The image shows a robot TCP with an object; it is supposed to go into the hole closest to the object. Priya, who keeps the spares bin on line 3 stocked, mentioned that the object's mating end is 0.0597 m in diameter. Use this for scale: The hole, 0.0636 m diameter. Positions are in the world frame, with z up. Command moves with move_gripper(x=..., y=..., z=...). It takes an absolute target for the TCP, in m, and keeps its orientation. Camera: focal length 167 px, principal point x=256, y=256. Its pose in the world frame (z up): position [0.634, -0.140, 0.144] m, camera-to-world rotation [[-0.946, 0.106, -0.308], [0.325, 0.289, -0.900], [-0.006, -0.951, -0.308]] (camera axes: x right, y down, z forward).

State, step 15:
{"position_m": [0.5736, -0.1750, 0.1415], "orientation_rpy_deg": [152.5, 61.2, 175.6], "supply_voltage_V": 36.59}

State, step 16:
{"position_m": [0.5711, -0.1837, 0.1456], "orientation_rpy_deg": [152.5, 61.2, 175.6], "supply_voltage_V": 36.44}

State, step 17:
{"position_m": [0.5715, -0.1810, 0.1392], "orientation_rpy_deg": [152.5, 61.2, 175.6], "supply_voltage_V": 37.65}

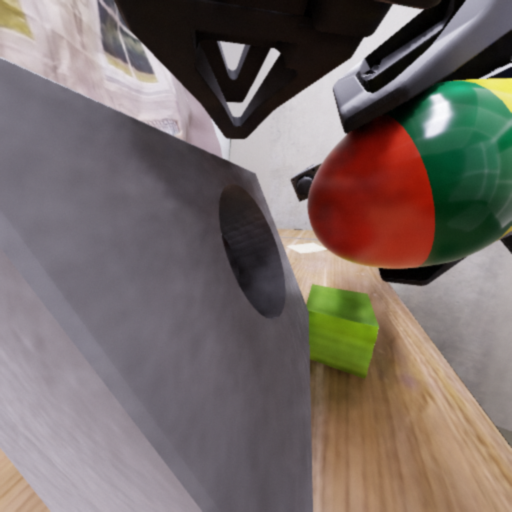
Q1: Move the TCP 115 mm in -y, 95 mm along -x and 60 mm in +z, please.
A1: move_gripper(x=0.4765, y=-0.2960, z=0.1992)

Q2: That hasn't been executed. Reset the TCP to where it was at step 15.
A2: move_gripper(x=0.5736, y=-0.1750, z=0.1415)
